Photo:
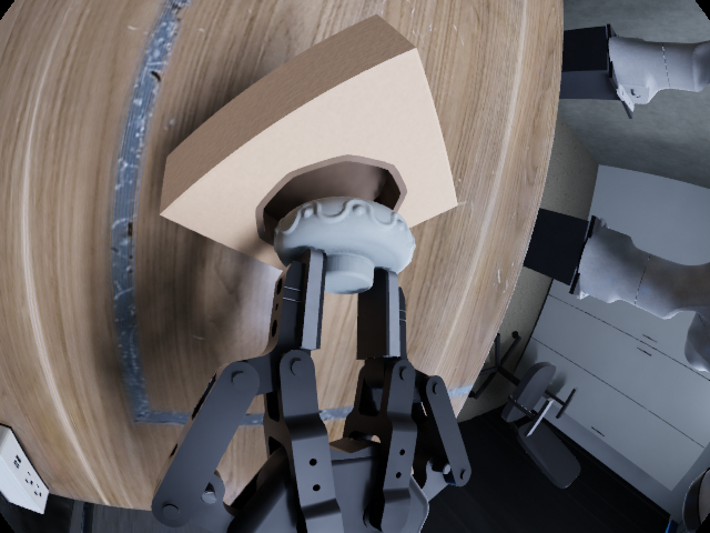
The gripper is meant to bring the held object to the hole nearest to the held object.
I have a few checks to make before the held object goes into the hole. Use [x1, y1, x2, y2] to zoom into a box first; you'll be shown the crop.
[180, 70, 460, 350]
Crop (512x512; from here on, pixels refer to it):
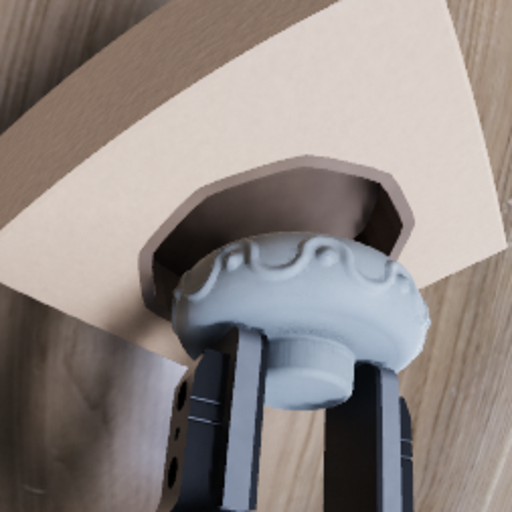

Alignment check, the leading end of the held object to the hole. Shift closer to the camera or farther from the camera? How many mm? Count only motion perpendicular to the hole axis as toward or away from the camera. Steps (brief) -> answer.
Leading end at [300, 295], hole at [279, 262]
Gap along the axis ≈ 10.4 mm
Pushed straight in, it lands at [290, 262]
Its miss has a component of 2.9 px farther from the camera
Scale that way ≈ 2.15 px/mm
Offset = 2.9 / 2.15 = 1.3 mm
Final answer: 1.3 mm closer

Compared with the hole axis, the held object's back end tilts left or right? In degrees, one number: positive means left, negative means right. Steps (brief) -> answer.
Leading end at [300, 295]
20 mm back along its center line: [297, 369]
If it were straight, that would be at [323, 365]
The difference has a component of 25.9 px left
At about 4.27 px/mm, that's 25.9 / 4.27 = 6.1 mm
Its back end leans asin(6.1 / 20) = 18° that way, so its leading end points right
Final answer: 18
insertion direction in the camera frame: [-0.28, -0.88, 0.39]
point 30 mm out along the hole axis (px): [312, 365]
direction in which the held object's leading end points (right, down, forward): [0.02, -0.91, 0.40]
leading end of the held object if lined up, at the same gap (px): [290, 295]
